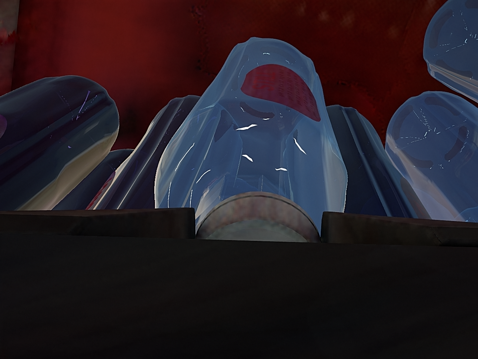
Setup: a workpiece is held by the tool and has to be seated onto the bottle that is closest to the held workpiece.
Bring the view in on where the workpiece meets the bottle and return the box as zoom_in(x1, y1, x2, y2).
zoom_in(180, 139, 400, 359)
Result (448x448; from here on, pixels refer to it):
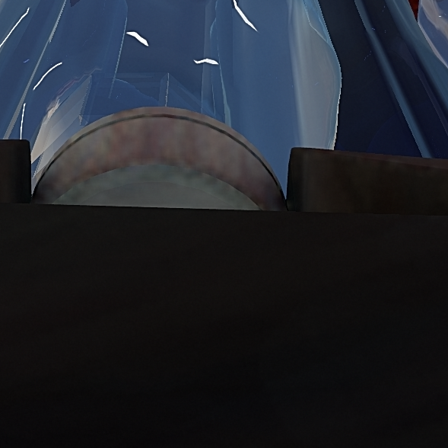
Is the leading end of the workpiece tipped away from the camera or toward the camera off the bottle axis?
Away
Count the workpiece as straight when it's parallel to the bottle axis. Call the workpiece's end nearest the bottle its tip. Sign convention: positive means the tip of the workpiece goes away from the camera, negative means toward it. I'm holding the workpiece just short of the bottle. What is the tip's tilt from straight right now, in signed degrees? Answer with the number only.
4
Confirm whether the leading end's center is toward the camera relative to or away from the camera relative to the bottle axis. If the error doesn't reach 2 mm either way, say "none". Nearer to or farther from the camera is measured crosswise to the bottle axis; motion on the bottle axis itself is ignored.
none
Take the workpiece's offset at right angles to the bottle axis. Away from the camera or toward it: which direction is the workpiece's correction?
Toward the camera.
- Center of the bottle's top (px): (125, 208)
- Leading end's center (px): (158, 230)
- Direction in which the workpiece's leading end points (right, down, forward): [0.05, -0.26, 0.96]
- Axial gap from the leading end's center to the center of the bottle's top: 2.4 mm
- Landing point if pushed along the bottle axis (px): (158, 221)
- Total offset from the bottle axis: 4.5 mm
